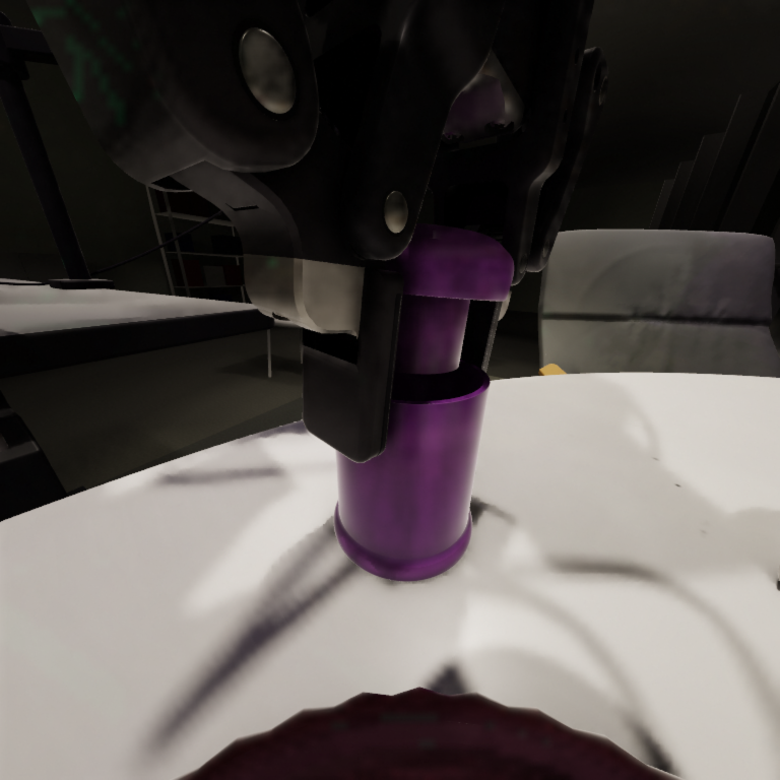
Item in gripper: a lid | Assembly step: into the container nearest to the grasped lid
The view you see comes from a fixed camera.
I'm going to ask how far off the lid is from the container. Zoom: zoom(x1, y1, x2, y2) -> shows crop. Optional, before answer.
zoom(250, 170, 500, 420)
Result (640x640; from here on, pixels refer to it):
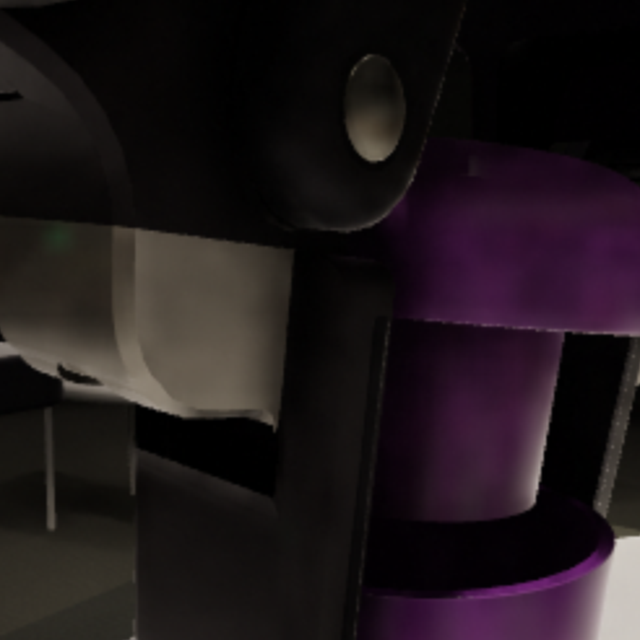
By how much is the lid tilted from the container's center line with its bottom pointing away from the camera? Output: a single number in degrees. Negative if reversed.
-2
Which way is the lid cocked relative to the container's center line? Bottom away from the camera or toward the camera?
toward
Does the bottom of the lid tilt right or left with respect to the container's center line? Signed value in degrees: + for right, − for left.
-4
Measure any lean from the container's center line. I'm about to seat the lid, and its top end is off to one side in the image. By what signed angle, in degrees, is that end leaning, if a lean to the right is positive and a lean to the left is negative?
4°
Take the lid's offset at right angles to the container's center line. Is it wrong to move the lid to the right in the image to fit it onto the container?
No
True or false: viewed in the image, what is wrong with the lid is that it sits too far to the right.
False
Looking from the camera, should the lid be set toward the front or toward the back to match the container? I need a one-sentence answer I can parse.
It should be set toward the front.
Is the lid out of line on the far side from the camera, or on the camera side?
On the far side from the camera, 2.0 mm.
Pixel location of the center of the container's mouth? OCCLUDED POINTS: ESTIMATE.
[408, 514]
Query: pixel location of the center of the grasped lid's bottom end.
[400, 480]
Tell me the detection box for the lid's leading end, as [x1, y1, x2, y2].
[265, 450, 535, 521]
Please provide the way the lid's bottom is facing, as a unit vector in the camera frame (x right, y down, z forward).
[-0.08, 0.93, 0.35]
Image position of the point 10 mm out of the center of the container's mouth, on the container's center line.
[413, 422]
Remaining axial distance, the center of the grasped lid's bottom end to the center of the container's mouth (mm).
3.1 mm
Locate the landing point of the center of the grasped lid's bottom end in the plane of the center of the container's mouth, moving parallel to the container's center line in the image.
[398, 508]
